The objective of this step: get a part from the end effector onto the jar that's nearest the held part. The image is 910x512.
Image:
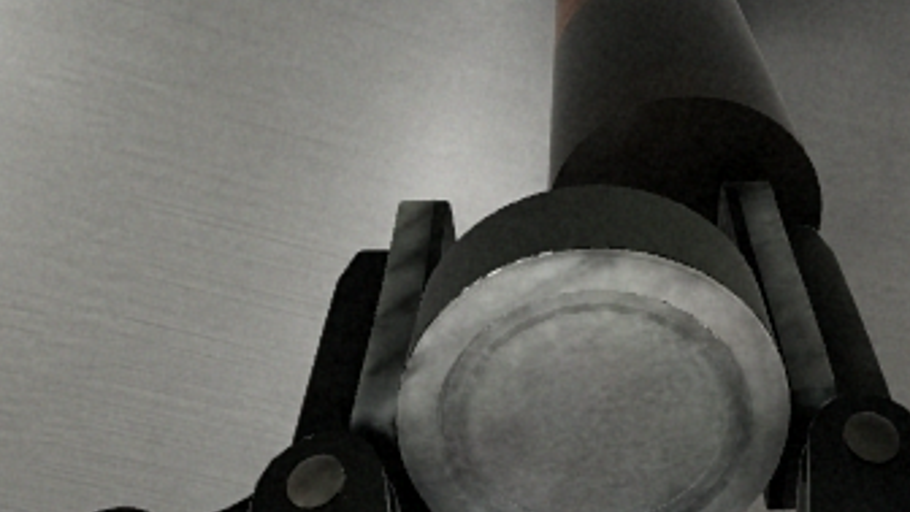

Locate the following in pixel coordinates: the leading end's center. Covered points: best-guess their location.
(592, 341)
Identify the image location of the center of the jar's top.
(685, 220)
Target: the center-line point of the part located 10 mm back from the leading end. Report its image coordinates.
(594, 404)
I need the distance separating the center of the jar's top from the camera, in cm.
13.6 cm
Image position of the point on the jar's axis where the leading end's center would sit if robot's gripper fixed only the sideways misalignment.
(713, 358)
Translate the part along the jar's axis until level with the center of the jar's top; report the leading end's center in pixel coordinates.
(587, 205)
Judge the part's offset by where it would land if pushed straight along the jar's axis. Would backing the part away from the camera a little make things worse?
No
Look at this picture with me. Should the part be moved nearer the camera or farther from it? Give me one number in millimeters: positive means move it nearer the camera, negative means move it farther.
-4.5 mm
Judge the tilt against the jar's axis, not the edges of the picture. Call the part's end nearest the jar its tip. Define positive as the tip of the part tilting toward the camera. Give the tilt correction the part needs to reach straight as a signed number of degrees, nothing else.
3
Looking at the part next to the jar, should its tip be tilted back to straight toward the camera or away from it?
Its tip should be tilted back toward the camera.
